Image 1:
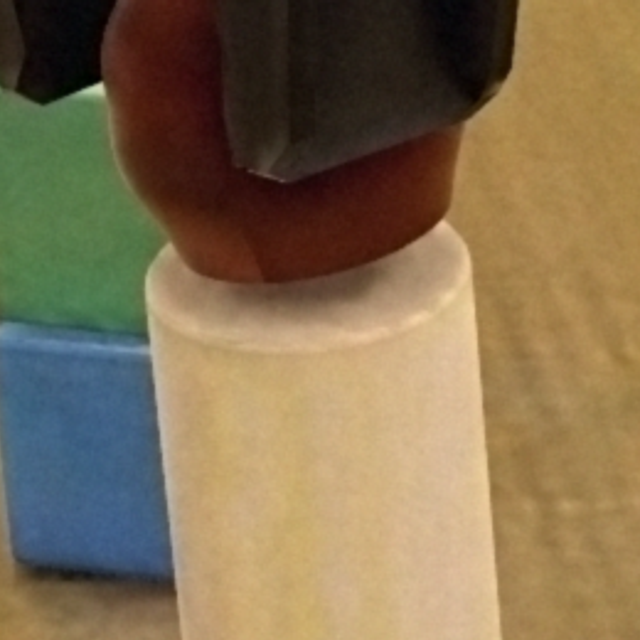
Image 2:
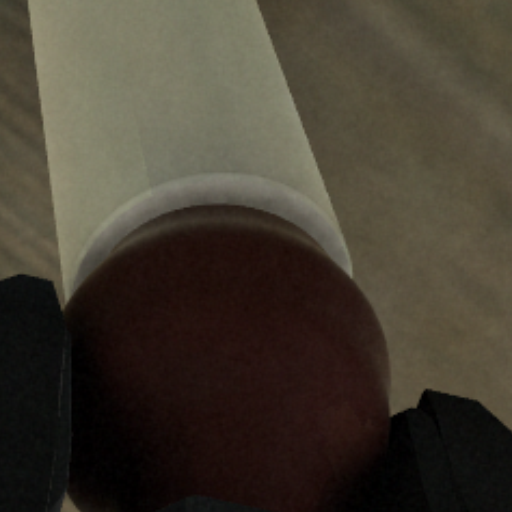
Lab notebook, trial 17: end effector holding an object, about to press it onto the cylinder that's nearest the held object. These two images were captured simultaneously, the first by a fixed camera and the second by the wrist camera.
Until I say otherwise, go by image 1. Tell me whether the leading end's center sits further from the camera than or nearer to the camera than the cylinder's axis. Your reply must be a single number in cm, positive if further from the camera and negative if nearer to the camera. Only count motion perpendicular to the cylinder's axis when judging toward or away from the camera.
0.13
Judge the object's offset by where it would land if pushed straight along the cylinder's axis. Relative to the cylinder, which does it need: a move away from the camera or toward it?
toward
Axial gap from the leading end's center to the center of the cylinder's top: 0.35 cm
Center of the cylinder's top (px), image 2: (212, 304)
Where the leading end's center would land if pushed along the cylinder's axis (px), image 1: (318, 256)
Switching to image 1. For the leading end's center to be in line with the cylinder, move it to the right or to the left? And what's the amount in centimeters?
0.11 cm left
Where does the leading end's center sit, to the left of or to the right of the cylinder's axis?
Right
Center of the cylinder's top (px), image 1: (306, 264)
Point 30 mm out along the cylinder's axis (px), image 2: (260, 501)
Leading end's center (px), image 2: (217, 310)
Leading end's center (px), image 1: (315, 221)
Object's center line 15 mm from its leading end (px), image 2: (218, 408)
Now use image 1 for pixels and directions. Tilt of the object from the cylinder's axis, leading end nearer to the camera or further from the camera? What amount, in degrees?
4° nearer
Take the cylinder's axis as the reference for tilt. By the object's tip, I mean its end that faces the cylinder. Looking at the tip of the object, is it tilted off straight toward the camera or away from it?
Toward
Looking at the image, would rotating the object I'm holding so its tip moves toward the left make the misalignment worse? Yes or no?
No
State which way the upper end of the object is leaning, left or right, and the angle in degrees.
Left, 7 degrees
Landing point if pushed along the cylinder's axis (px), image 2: (212, 290)
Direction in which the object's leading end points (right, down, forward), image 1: [0.21, 0.88, 0.43]
